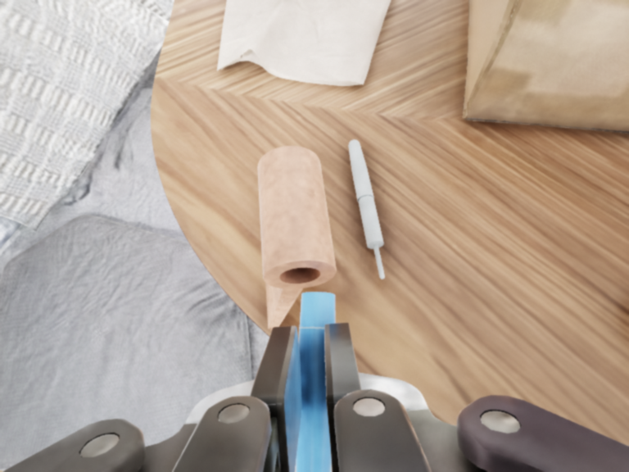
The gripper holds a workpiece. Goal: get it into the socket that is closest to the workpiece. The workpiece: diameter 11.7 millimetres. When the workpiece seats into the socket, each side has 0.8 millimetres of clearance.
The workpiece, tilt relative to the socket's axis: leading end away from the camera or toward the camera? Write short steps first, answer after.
If it were straight, the workpiece would be seen about 71° from end-on
It's seen about 83° from end-on
Its rear end leans 83 - 71 = 12° away from the camera, so its leading end points toward the camera
Final answer: toward
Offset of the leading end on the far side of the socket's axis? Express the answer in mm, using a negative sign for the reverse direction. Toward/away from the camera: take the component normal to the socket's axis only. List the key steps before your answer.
Leading end at [318, 293], socket at [300, 275]
Gap along the axis ≈ 7.8 mm
Pushed straight in, it lands at [315, 270]
Its miss has a component of 3.5 px toward the camera
Scale that way ≈ 1.2 px/mm
Offset = 3.5 / 1.2 = 2.9 mm
Final answer: -2.9
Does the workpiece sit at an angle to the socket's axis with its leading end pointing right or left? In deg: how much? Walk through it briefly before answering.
Leading end at [318, 293]
30 mm back along its center line: [315, 399]
If it were straight, that would be at [331, 399]
The difference has a component of 15.5 px left
At about 3.61 px/mm, that's 15.5 / 3.61 = 4.3 mm
Its rear end leans asin(4.3 / 30) = 8° that way, so its leading end points right
Final answer: right, 8°
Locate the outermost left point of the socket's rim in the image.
[279, 278]
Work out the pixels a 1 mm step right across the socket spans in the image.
3.1
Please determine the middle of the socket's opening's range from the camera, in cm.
12.1 cm
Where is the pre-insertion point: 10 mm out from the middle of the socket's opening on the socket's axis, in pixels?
[303, 305]
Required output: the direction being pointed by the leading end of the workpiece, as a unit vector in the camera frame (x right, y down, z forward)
[0.03, -0.96, 0.28]
